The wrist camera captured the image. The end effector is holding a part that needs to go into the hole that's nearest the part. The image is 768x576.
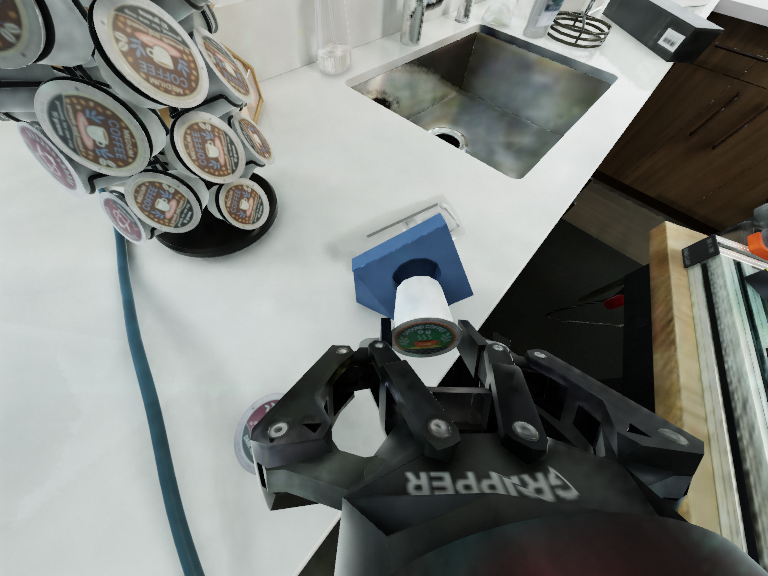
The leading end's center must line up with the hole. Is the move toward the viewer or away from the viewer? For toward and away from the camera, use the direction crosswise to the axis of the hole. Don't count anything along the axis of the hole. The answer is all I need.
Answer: toward

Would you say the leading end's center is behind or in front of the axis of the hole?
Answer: behind

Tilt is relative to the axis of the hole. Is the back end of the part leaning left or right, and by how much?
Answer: Left, 7°
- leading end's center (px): [418, 291]
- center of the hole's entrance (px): [416, 278]
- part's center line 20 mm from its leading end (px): [421, 310]
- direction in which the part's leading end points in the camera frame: [0.01, -0.72, 0.70]
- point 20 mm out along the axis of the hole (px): [422, 296]
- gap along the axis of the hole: 3 mm
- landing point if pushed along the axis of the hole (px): [417, 289]
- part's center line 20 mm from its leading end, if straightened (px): [424, 309]
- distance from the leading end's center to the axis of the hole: 12 mm
